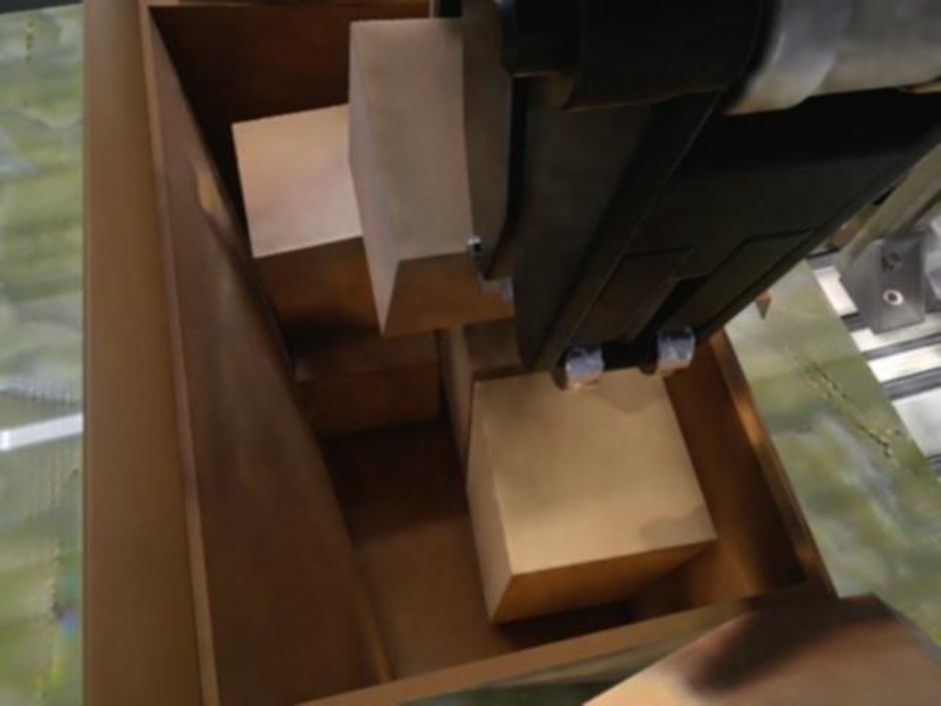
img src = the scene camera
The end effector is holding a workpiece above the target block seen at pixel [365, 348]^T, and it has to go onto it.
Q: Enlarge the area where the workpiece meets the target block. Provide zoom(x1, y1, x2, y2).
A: zoom(90, 10, 630, 550)
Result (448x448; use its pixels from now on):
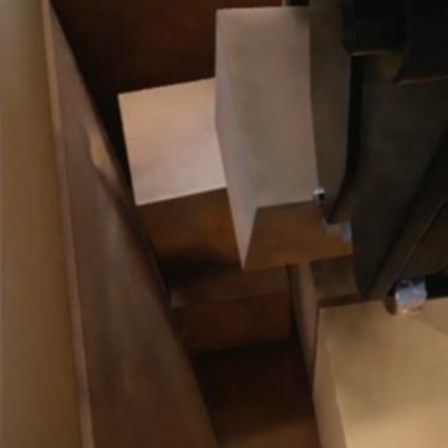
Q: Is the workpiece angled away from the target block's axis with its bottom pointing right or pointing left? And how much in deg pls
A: 9 deg left
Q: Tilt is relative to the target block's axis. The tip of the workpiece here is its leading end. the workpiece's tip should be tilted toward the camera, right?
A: yes
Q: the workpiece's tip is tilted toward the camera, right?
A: no
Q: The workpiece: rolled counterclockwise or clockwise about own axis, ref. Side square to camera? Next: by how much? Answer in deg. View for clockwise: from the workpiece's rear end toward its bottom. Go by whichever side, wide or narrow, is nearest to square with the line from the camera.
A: 33 deg counterclockwise
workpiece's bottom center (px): [304, 185]
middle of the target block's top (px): [229, 280]
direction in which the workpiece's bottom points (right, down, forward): [-0.21, 0.27, 0.94]
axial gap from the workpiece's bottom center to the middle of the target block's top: 65.1 mm
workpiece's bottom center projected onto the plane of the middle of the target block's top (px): [303, 274]
